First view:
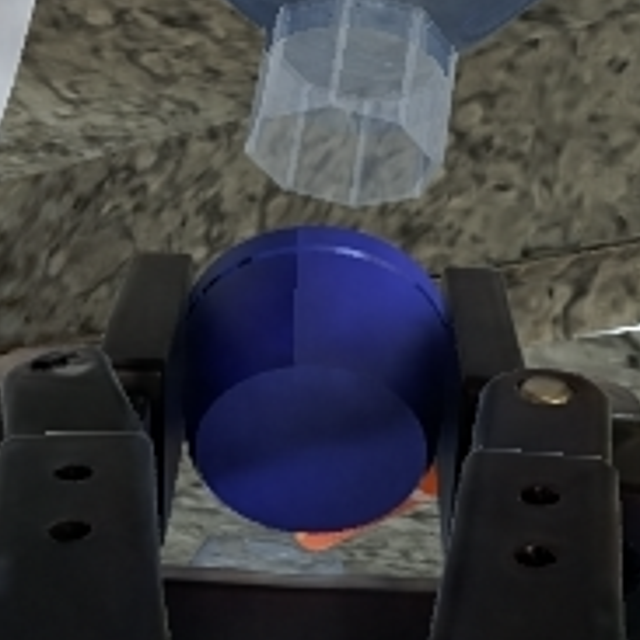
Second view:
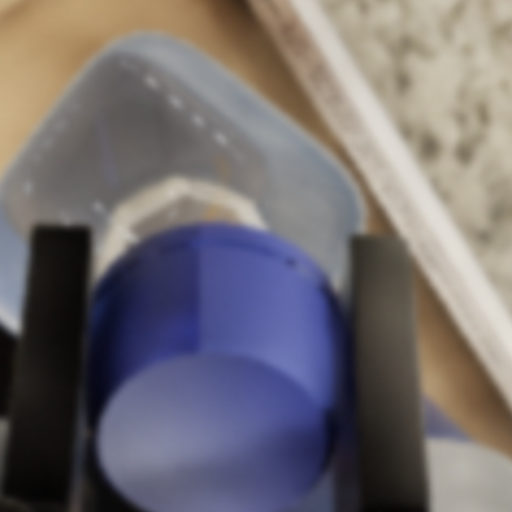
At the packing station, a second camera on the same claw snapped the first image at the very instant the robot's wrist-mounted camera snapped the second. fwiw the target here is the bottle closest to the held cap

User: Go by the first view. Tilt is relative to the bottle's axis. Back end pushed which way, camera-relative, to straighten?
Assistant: Away from the camera.
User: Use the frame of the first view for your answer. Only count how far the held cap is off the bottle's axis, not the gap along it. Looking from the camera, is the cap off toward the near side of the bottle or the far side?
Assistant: Near side
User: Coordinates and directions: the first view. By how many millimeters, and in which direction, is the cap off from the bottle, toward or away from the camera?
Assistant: 2.8 mm toward the camera
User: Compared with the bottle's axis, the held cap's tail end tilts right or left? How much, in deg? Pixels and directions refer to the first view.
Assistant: right, 4.3°
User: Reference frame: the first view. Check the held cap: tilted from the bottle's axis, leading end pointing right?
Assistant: no
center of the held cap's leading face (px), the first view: (316, 328)
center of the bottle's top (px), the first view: (342, 156)
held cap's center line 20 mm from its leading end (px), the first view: (311, 444)
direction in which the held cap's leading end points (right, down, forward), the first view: [0.02, -0.59, 0.81]
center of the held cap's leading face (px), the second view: (214, 328)
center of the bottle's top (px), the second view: (195, 277)
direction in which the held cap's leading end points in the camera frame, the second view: [0.01, -0.55, 0.83]
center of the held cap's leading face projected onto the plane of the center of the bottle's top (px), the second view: (191, 296)
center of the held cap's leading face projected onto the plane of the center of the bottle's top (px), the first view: (346, 145)
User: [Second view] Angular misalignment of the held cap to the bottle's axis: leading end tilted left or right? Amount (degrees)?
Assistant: right, 6.9°
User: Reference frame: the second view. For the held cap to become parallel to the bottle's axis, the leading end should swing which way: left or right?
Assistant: left
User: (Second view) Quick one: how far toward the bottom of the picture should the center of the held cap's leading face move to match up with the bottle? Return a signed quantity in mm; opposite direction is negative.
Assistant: -2.8
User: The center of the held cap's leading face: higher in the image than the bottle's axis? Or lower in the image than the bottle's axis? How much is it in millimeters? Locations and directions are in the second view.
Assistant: lower, 2.8 mm
